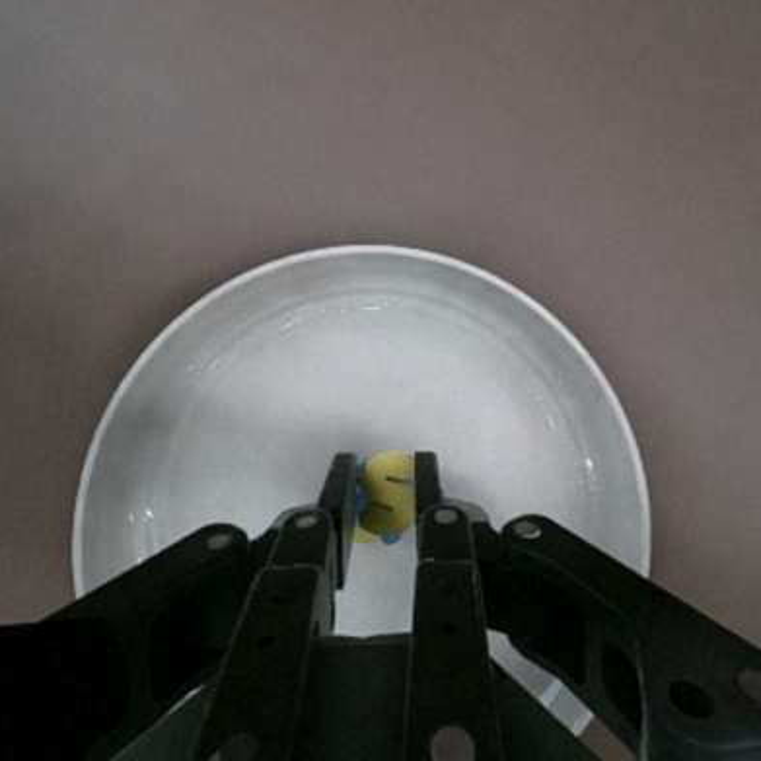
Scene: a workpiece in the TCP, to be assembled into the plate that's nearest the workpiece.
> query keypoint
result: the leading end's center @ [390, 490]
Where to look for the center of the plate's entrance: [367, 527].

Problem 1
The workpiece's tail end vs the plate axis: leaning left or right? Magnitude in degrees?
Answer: 3 degrees left
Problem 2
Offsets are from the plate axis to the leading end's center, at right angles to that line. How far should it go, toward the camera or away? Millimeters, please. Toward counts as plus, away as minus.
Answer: -15.5 mm
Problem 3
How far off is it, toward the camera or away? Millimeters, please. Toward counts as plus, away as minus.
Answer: +15.5 mm
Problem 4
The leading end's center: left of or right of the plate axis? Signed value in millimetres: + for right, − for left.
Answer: 5.8
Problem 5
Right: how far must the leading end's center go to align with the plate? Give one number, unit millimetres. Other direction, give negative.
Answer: -5.8
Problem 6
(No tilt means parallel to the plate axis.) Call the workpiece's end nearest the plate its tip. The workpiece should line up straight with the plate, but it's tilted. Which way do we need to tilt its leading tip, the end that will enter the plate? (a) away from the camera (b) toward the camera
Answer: b
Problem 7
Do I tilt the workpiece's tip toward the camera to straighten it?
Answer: Yes.
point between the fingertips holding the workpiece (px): [390, 485]
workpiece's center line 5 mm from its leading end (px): [389, 492]
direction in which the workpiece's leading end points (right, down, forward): [-0.01, 0.28, 0.96]
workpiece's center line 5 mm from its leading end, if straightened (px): [390, 495]
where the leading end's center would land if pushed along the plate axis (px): [391, 484]
